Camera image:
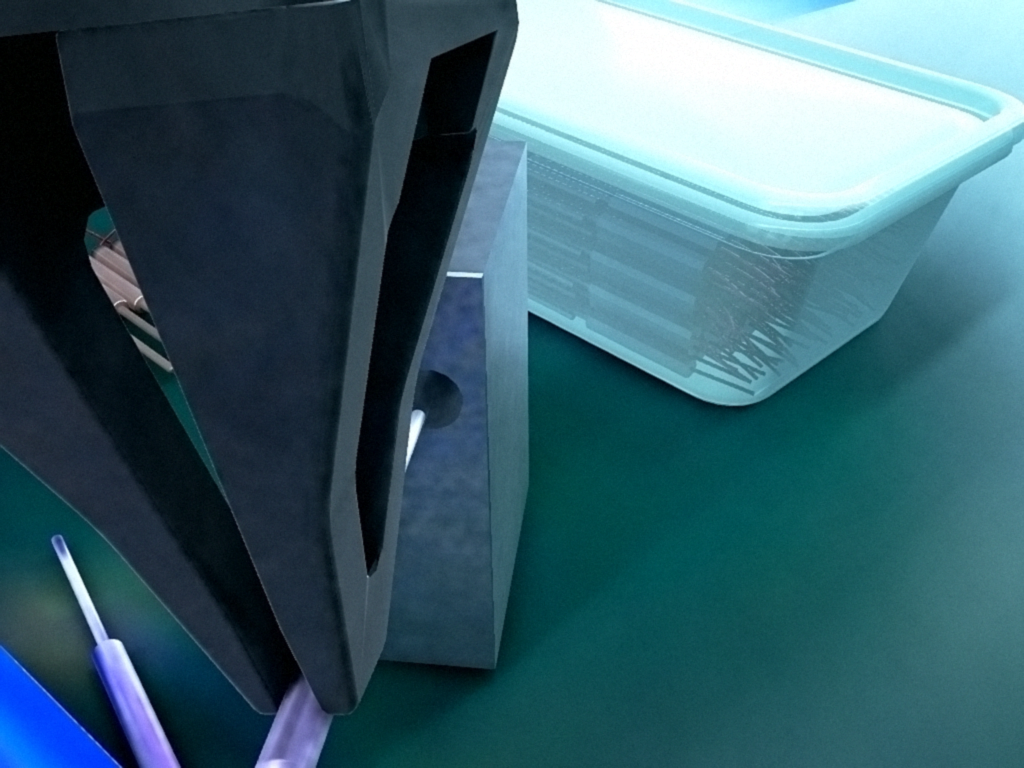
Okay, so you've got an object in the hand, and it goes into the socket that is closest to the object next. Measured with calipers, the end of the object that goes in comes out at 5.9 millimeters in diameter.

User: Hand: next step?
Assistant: It's lined up and straight, so push it straight in.
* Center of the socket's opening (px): (428, 399)
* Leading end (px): (418, 414)
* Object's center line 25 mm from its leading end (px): (383, 509)
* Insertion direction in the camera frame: [0.12, -0.53, 0.84]
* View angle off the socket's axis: 35°
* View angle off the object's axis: 35°
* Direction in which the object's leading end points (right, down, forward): [0.12, -0.51, 0.85]
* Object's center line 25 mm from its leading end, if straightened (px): (384, 513)
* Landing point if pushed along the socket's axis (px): (427, 390)
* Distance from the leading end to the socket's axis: 1.8 mm
